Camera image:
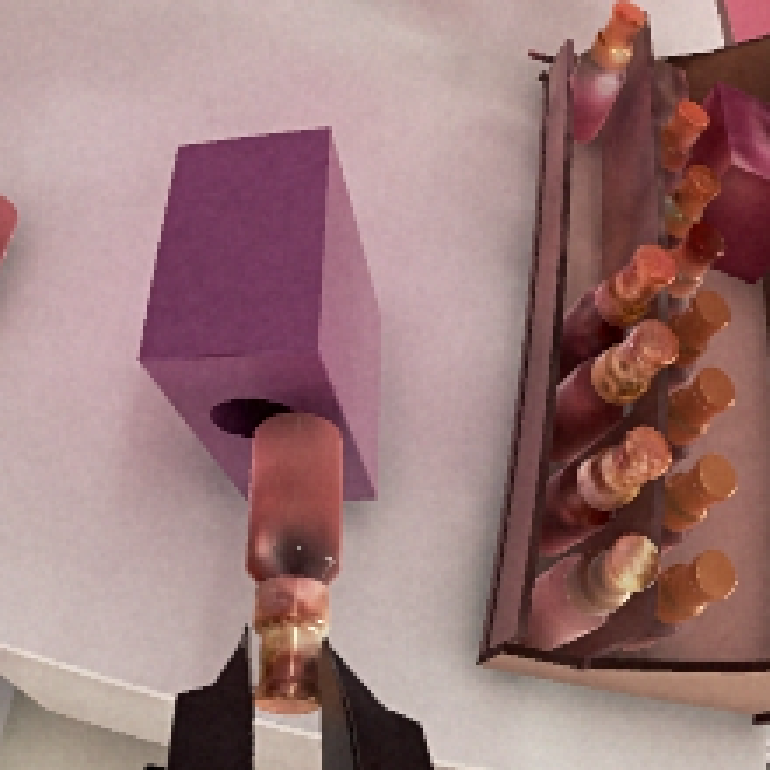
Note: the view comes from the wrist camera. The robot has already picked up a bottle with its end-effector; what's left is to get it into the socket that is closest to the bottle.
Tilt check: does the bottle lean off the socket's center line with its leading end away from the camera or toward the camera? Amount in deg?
Away, 8°
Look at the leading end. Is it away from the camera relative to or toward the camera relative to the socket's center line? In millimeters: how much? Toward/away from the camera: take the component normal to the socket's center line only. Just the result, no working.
Toward, 3 mm
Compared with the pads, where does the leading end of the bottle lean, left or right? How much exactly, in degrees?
Left, 3°
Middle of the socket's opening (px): (255, 419)
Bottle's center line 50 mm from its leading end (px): (289, 661)
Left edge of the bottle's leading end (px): (254, 430)
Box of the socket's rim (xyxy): [210, 397, 301, 438]
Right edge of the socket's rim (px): (302, 422)
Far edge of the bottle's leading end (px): (295, 455)
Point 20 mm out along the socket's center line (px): (247, 506)
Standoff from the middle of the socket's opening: 4 mm
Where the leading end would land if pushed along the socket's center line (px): (299, 417)
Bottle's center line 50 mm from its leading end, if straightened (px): (282, 668)
